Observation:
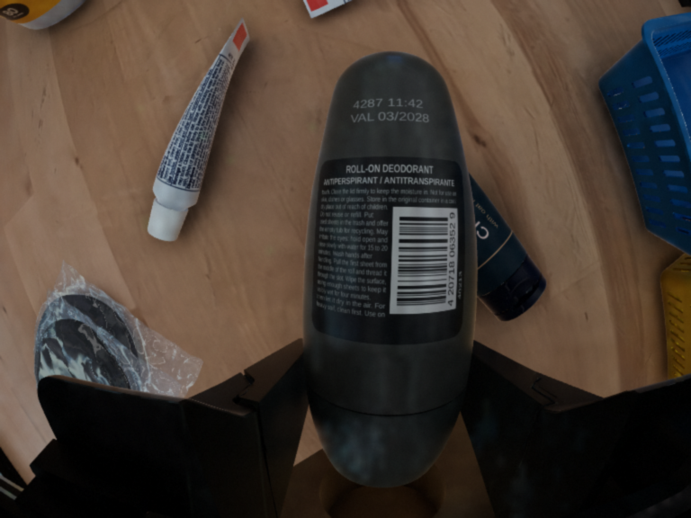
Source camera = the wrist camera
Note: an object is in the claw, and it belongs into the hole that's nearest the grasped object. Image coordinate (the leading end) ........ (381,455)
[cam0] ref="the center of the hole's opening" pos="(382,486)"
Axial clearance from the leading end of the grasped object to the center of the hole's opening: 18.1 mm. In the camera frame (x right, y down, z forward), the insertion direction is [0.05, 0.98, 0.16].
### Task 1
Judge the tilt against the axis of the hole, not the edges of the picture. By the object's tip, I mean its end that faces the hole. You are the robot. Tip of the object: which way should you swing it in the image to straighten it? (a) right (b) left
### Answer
a
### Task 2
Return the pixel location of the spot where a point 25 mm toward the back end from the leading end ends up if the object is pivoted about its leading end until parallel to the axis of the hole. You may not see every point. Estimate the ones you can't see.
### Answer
(380,389)
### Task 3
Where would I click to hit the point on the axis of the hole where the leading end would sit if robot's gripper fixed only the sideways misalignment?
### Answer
(382,449)
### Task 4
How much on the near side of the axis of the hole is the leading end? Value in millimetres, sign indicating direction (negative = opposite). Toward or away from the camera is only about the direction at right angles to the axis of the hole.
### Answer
3.3
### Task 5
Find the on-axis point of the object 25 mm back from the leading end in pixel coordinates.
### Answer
(385,388)
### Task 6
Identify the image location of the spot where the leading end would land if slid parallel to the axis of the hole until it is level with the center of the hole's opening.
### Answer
(381,493)
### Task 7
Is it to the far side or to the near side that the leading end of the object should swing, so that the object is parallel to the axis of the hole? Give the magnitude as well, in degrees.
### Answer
Far side, 1°
